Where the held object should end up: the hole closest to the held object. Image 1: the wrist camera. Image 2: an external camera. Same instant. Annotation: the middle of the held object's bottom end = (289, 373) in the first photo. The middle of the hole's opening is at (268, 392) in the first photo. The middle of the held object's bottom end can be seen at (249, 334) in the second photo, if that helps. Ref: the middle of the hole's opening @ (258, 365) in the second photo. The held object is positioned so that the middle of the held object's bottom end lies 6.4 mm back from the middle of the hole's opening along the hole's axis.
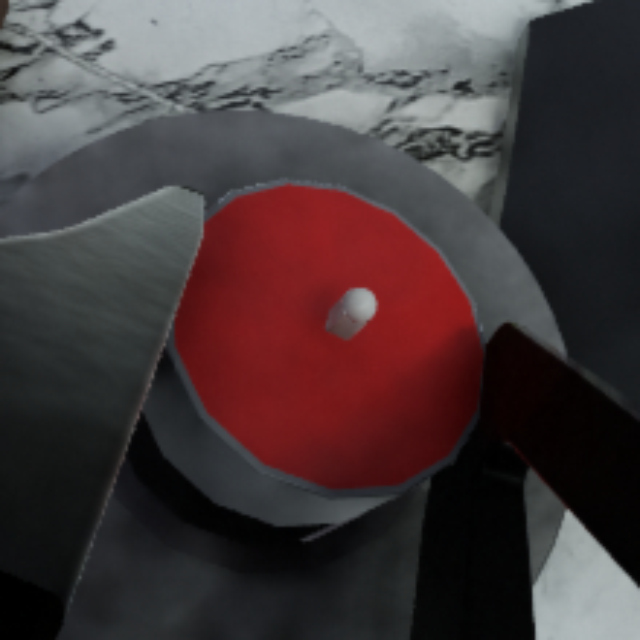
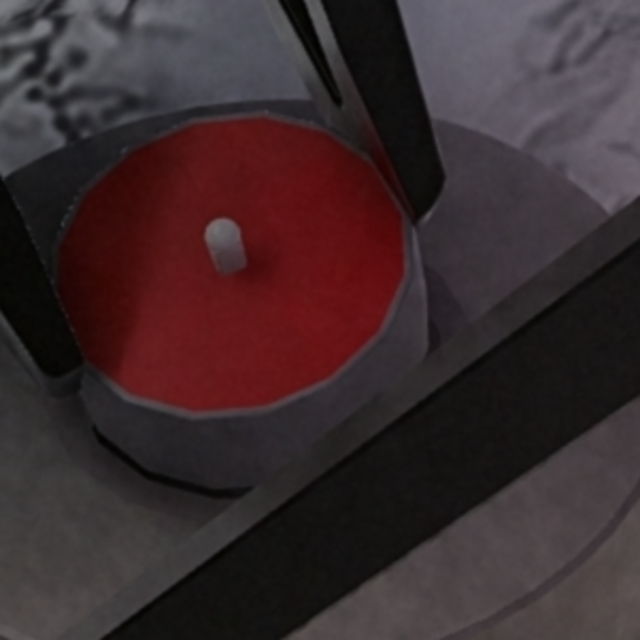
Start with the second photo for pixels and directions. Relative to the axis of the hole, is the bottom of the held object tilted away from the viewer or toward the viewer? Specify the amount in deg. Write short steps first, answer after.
If it were straight, the held object would be seen about 46° from end-on
It's seen about 34° from end-on
Its top leans 46 - 34 = 12° toward the viewer, so its bottom points away from the viewer
Answer: 12 degrees away

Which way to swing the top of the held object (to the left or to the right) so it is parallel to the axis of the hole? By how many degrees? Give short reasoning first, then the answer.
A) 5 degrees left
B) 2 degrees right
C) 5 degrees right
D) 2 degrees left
Bottom at (249, 334)
20 mm back along its center line: (220, 227)
If it were straight, that would be at (234, 194)
The difference has a component of 17.5 px to the left
At about 9.81 px/mm, that's 17.5 / 9.81 = 1.8 mm
Its top leans asin(1.8 / 20) = 5° that way, so its bottom points to the right
Answer: C

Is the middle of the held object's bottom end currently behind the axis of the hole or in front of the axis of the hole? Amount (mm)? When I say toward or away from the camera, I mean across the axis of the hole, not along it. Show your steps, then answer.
The second photo: bottom at (249, 334), hole at (258, 365)
The first photo: bottom at (289, 373), hole at (268, 392)
Let g be the gap along the axis, d the offset away from the second photo's camera, and s the offset to the right in the second photo
s ≈ -0.7 mm
In the second photo it looks 3.4 mm out along the axis: 0.71 g + 0.7 d = 3.4
In the first photo it looks 3.4 mm out along the axis: 0.29 g - 0.96 d + 0.03 s = 3.4
Solving: g = 6.4 mm, d = -1.6 mm
Answer: 1.6 mm in front
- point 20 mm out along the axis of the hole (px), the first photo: (301, 346)
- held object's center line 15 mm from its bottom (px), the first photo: (343, 320)
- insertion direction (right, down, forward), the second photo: [0.09, 0.71, 0.70]
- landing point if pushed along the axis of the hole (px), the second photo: (253, 376)
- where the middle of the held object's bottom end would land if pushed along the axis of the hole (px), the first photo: (280, 386)

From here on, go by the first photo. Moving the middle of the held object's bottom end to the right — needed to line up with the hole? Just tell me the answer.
no

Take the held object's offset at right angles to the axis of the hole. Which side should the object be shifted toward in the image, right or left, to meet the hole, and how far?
Left, 1.5 mm
